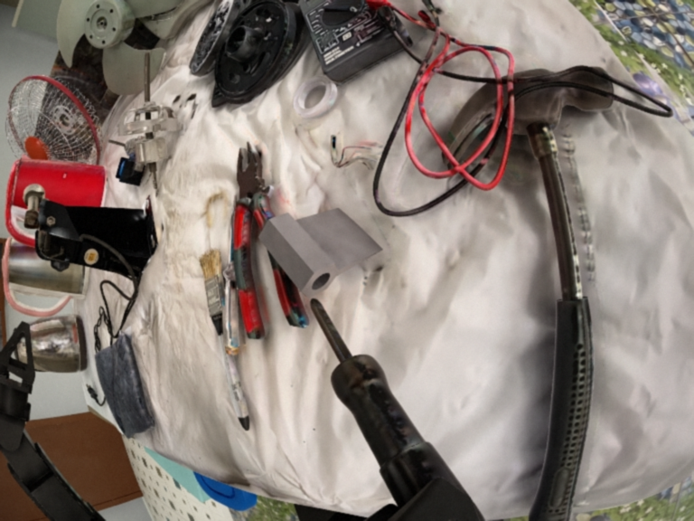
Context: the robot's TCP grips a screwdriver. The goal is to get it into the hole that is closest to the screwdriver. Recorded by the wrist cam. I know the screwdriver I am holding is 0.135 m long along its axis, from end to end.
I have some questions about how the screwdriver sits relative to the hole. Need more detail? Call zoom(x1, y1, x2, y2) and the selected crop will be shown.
zoom(250, 240, 360, 350)
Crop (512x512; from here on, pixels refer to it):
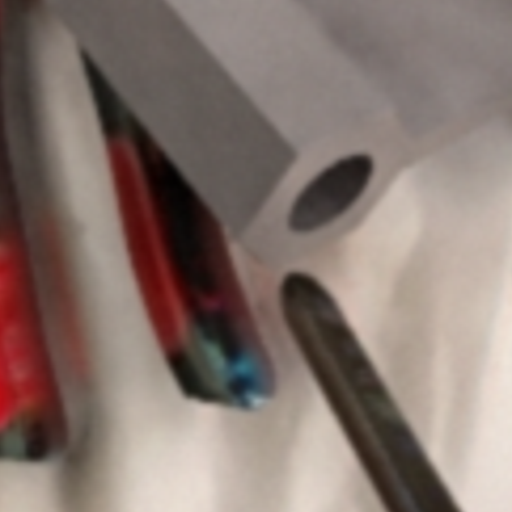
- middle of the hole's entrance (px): x=331, y=194
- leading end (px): x=290, y=276
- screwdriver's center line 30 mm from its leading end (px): x=389, y=456
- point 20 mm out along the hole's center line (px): x=441, y=320
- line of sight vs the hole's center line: 66°
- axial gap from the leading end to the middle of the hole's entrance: 5.1 mm
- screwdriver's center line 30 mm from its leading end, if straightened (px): x=461, y=477
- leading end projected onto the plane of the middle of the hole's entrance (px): x=264, y=244

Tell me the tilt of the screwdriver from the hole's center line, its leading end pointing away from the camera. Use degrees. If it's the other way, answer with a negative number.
27

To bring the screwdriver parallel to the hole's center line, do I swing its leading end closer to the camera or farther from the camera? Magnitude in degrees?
closer, 27°

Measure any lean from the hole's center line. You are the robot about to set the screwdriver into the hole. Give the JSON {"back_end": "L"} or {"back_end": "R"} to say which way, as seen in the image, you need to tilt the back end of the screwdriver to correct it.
{"back_end": "R"}

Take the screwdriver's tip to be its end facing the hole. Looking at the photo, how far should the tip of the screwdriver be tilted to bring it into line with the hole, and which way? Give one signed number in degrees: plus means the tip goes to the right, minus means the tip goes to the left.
-7°

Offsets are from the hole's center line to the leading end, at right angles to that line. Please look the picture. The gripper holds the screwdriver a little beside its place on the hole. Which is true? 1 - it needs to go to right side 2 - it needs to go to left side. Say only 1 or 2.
1

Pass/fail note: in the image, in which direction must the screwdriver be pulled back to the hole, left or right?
Right
